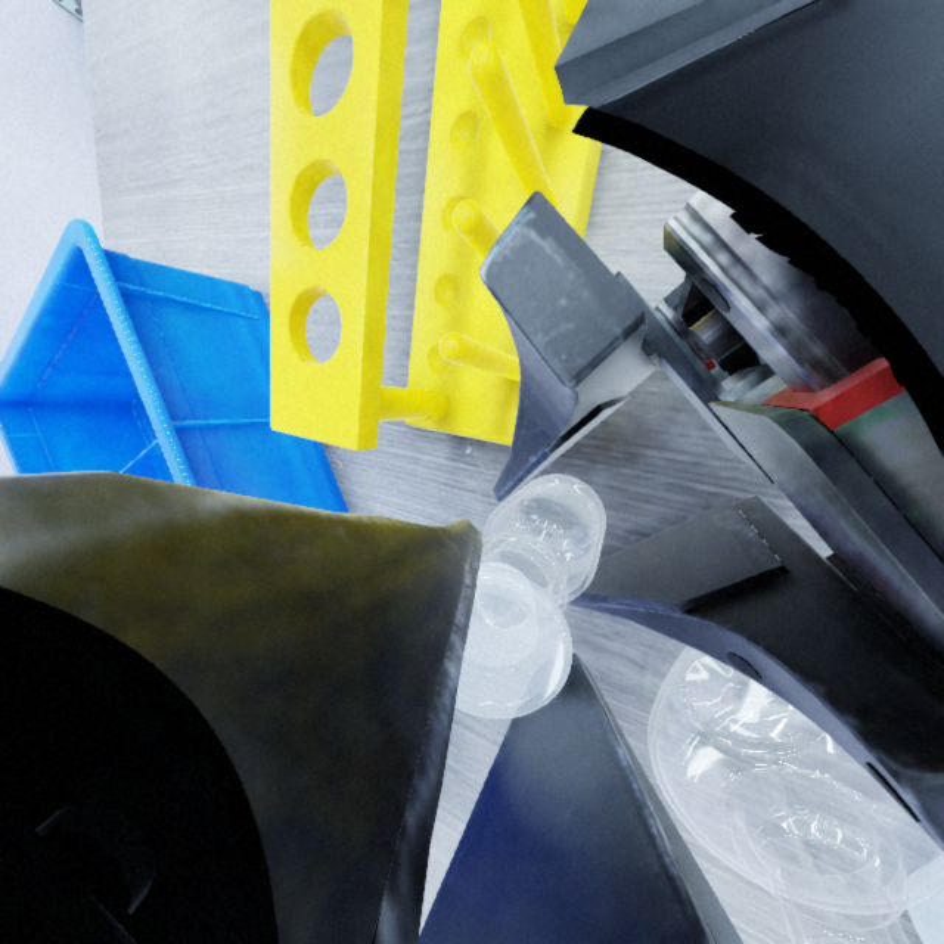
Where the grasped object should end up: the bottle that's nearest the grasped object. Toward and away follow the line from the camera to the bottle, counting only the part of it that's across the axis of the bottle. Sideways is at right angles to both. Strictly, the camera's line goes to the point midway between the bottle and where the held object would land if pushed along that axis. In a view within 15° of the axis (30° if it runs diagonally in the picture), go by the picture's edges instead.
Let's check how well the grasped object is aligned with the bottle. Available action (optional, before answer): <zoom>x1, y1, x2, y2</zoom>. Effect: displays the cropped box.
<zoom>410, 480, 610, 680</zoom>
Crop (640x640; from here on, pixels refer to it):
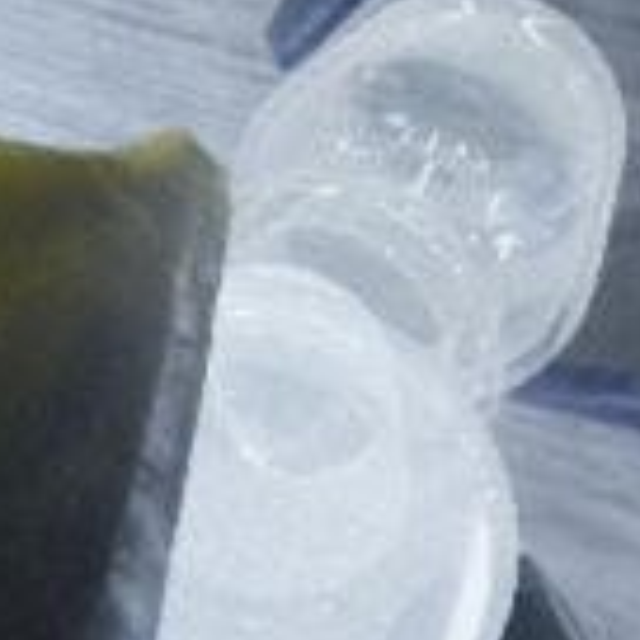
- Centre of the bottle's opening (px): (321, 348)
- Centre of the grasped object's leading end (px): (277, 372)
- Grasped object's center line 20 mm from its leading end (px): (244, 520)
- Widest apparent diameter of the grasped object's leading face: 241 px
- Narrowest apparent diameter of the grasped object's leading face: 210 px
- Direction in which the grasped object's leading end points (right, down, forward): [0.19, -0.20, 0.96]
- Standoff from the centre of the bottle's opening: 0.64 cm
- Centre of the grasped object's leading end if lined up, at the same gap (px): (299, 381)
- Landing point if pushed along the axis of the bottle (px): (300, 340)

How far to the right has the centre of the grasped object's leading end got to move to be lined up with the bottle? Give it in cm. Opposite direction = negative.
0.20

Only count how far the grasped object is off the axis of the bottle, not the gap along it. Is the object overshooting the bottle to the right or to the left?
left

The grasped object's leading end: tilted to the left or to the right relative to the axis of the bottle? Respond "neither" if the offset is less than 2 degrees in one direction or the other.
Left
